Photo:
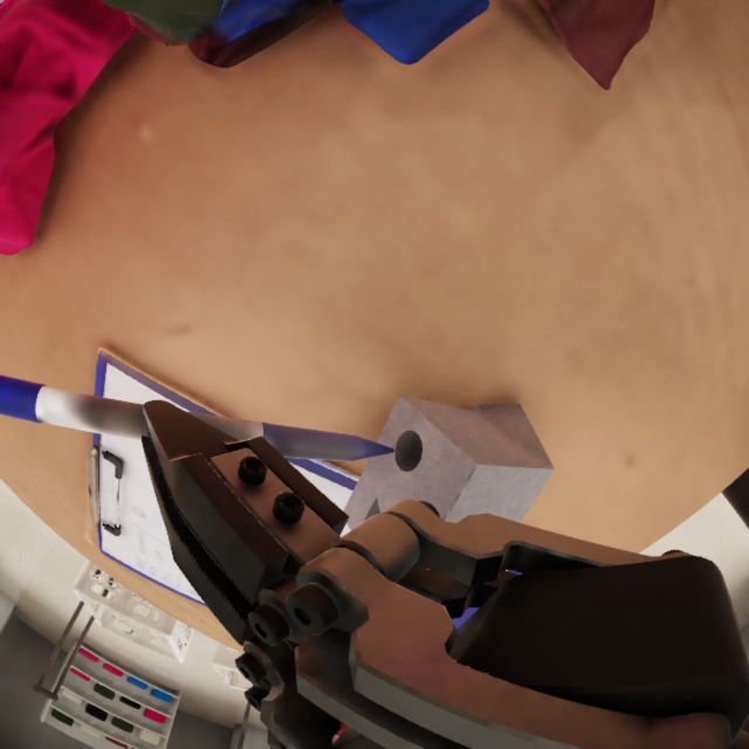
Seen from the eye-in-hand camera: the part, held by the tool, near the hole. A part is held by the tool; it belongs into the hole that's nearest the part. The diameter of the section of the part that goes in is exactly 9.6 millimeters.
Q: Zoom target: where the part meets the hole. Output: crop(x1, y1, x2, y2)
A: crop(320, 390, 480, 550)
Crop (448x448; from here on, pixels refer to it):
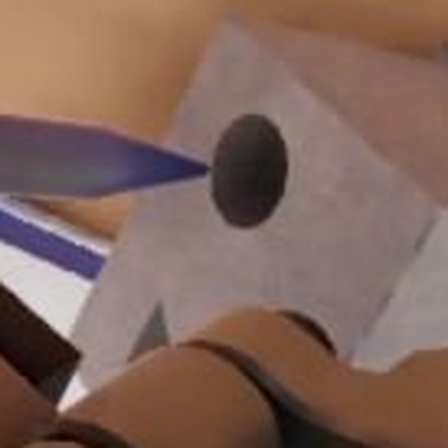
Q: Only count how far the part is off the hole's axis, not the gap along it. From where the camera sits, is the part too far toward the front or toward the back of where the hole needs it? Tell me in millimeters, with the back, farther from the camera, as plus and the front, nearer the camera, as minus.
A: +6.8 mm
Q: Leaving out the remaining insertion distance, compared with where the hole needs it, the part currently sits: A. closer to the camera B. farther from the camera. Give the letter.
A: B
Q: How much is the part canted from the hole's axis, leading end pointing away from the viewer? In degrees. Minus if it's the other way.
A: -5
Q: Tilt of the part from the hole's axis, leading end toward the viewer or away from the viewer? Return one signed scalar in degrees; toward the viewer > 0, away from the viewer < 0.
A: 5
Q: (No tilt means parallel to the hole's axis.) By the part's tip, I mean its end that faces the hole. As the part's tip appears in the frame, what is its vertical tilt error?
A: Tip tilted up
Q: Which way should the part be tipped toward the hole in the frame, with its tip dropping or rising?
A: dropping
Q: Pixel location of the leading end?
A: (205, 170)
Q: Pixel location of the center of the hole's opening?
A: (247, 171)
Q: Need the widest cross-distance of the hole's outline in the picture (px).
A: 116
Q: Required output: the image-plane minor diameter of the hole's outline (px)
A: 75
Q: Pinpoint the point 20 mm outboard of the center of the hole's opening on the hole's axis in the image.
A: (110, 153)
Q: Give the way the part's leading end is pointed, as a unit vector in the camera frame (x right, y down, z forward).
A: [0.86, 0.16, 0.49]
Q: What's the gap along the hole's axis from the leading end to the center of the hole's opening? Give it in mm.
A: 1.1 mm
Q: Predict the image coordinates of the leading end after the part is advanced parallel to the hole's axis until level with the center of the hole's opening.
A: (212, 170)
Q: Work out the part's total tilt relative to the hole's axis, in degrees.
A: 5
